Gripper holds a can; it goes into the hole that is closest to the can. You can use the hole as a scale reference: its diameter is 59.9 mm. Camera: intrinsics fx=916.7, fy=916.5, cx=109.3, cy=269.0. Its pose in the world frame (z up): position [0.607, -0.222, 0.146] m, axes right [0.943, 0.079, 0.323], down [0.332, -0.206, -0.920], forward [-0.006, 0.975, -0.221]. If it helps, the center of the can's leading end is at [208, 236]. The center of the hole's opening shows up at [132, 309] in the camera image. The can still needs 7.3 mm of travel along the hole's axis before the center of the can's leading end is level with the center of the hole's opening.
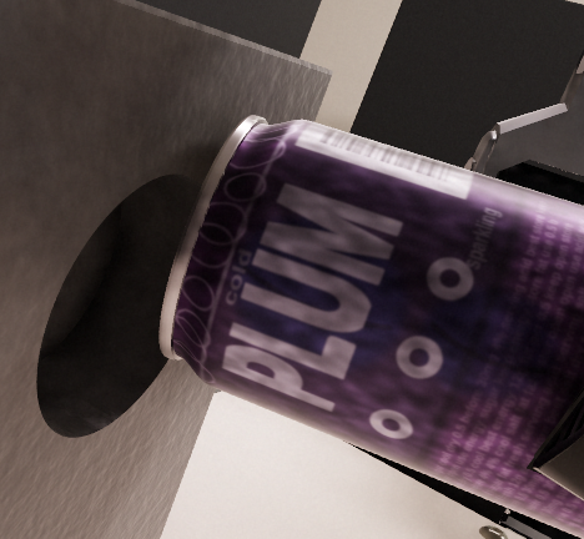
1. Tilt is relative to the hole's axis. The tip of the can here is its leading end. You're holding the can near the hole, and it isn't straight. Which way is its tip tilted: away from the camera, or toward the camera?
toward

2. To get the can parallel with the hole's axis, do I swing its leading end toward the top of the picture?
yes

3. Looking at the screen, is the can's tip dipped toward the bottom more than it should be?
Yes

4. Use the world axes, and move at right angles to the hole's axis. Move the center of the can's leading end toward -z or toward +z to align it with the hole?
-z

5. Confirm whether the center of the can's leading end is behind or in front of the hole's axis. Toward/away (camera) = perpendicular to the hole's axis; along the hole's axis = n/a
behind

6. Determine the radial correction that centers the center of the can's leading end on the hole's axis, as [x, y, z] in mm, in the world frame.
[-3.3, -5.8, -19.5]

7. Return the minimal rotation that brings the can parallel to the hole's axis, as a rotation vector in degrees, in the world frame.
[1, 2, -13]

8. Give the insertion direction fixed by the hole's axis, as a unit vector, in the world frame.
[-0.87, 0.49, 0.00]
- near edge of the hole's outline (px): [62, 284]
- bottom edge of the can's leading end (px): [162, 355]
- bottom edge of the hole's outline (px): [70, 437]
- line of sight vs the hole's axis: 64°
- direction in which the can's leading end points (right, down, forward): [-0.89, -0.34, 0.29]
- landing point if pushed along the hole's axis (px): [179, 223]
